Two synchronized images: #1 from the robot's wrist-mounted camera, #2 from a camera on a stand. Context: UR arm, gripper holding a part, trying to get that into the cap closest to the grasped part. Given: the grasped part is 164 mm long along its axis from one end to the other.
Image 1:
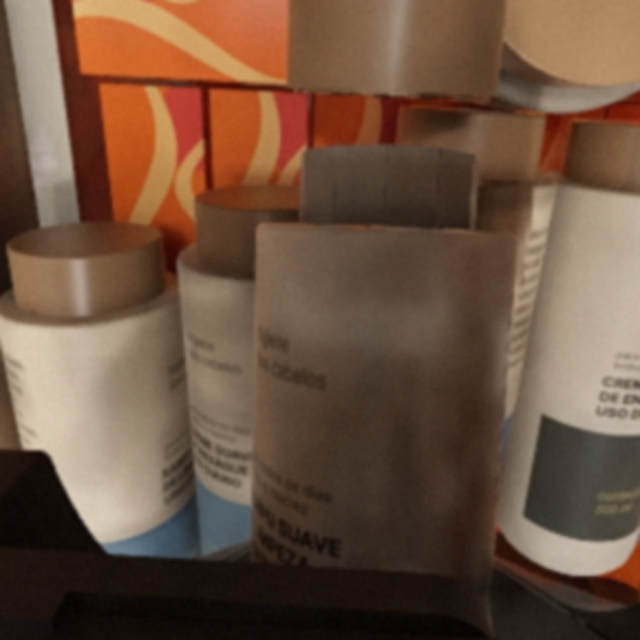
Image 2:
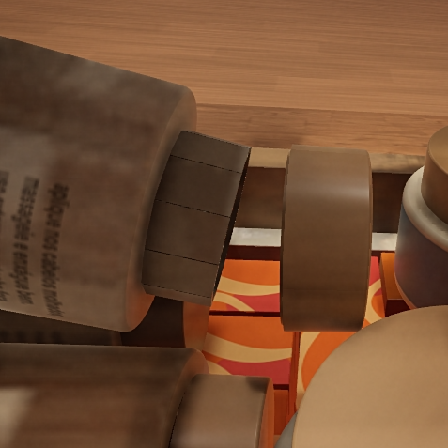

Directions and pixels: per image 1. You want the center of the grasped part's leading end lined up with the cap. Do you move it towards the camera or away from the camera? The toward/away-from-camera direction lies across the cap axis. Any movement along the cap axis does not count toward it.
Away
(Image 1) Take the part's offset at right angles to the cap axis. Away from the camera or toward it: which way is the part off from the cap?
toward
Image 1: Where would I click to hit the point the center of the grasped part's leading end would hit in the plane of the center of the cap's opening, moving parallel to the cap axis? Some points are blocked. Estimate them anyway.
(393, 96)
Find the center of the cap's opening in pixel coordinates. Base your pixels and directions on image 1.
(390, 96)
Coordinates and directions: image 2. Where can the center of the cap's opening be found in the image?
(286, 237)
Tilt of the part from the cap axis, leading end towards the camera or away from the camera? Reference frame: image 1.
Away
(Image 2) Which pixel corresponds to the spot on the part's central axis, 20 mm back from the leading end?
(147, 206)
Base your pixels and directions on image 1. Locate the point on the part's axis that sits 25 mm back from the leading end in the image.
(383, 268)
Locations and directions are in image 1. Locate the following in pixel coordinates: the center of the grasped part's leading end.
(389, 157)
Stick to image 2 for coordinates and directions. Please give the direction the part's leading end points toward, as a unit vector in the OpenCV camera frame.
[0.96, 0.23, 0.19]
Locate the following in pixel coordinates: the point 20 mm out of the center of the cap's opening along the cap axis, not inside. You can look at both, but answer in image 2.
(203, 233)
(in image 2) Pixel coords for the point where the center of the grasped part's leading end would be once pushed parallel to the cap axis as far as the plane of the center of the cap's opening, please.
(286, 227)
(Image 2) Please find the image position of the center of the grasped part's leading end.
(232, 225)
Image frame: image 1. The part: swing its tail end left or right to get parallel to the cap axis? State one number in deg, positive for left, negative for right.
1
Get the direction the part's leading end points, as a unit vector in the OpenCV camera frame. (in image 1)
[0.04, -0.99, -0.12]
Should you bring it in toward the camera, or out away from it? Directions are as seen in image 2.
Out away from it
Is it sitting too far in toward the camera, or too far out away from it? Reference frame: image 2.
Too far in toward the camera
